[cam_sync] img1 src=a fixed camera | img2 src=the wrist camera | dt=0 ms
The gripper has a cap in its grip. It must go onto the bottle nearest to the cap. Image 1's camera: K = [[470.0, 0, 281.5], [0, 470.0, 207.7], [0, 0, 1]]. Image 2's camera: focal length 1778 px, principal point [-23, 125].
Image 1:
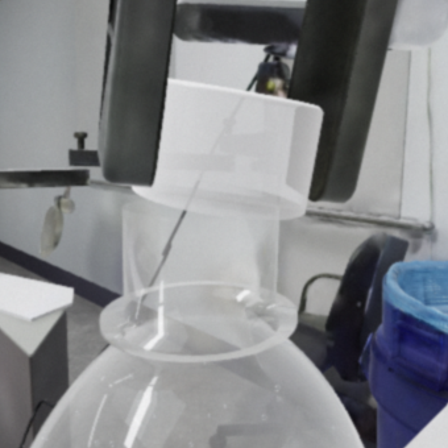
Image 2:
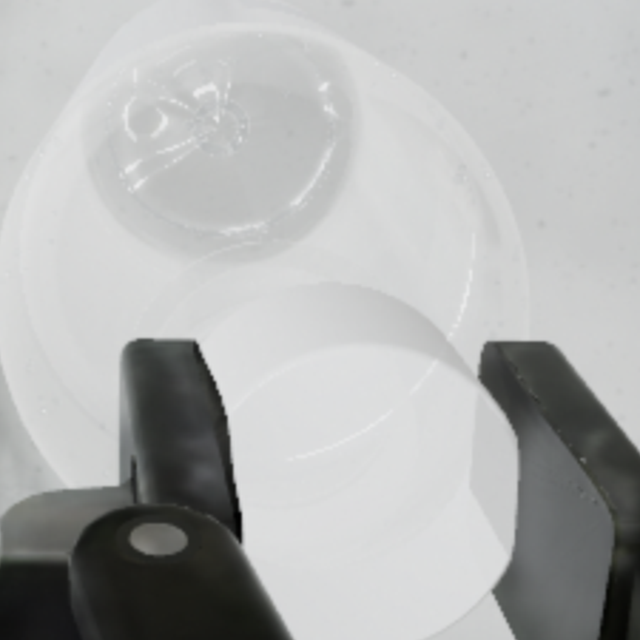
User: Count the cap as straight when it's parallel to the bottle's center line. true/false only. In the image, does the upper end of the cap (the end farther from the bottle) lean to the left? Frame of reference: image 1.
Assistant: false

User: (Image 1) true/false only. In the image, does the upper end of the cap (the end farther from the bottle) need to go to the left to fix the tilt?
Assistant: true

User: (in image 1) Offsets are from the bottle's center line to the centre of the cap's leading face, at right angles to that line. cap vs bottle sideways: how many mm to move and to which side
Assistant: 3 mm, left

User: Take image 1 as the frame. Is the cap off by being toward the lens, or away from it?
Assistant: Away from the lens, 3 mm.

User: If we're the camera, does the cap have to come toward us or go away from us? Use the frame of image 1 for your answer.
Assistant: toward us

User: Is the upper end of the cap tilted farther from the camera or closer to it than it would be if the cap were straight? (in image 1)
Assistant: closer
